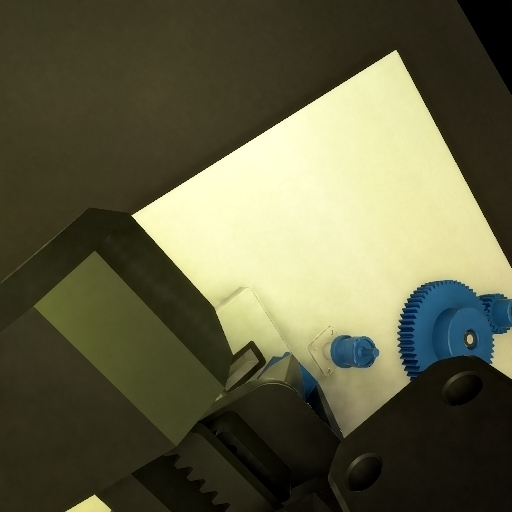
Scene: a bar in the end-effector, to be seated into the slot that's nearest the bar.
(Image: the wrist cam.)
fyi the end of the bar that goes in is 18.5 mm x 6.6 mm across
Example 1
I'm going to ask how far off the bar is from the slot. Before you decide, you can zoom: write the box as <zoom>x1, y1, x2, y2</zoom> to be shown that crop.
<zoom>180, 310, 300, 430</zoom>
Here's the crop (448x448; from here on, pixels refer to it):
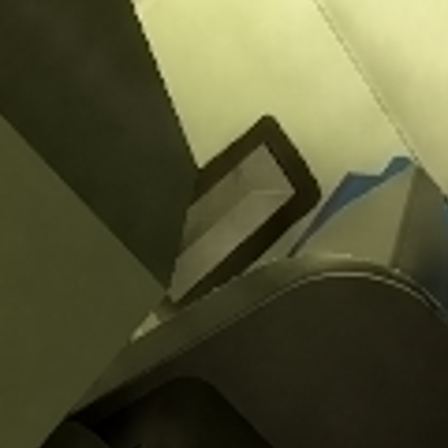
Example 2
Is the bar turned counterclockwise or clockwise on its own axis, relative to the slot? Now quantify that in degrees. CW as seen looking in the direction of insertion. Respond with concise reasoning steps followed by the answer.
Across its leading end, its midline runs from (267, 331) to (367, 192)
Matched to the slot, that would run from (256, 318) to (377, 205)
So it's rolled about 12° counterclockwise
=> counterclockwise, 12 deg
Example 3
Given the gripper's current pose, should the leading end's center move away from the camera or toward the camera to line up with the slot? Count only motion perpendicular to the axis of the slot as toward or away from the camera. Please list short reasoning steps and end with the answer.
Leading end at (318, 260), slot at (221, 221)
Gap along the axis ≈ 13.0 mm
Pushed straight in, it lands at (257, 253)
Its miss has a component of 39.6 px away from the camera
Scale that way ≈ 7.96 px/mm
Offset = 39.6 / 7.96 = 5.0 mm
=> toward
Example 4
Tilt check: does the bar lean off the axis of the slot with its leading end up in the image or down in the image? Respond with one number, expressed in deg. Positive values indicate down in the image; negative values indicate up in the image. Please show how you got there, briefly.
Leading end at (318, 260)
10 mm back along its center line: (369, 267)
If it were straight, that would be at (368, 267)
The difference has a component of 0.2 px down in the image
At about 10.14 px/mm, that's 0.2 / 10.14 = 0.0 mm
Its rear end leans asin(0.0 / 10) = 0° that way
=> 0
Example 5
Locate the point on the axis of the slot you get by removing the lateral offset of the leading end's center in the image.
(280, 227)
